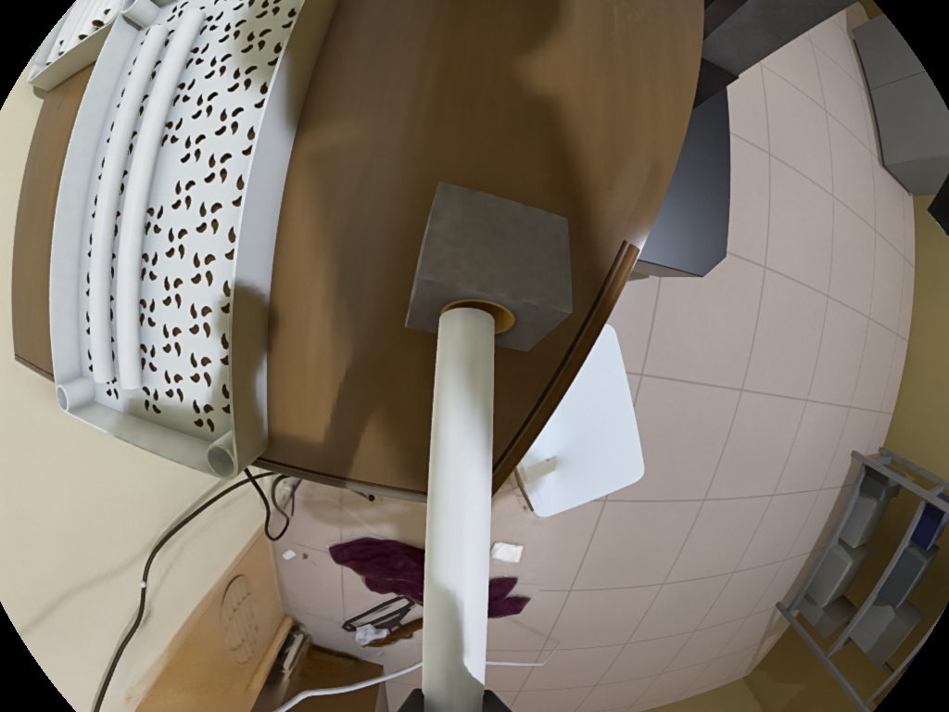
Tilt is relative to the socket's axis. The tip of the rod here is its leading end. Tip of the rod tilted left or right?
Left

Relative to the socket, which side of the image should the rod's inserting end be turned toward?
Right

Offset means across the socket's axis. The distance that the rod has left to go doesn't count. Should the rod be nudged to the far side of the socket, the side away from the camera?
Yes

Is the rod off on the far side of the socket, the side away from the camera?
No

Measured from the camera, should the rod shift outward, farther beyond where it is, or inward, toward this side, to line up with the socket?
Outward

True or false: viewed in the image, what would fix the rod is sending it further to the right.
True

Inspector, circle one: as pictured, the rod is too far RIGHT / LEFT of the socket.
Left

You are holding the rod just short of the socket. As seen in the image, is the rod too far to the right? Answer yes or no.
No
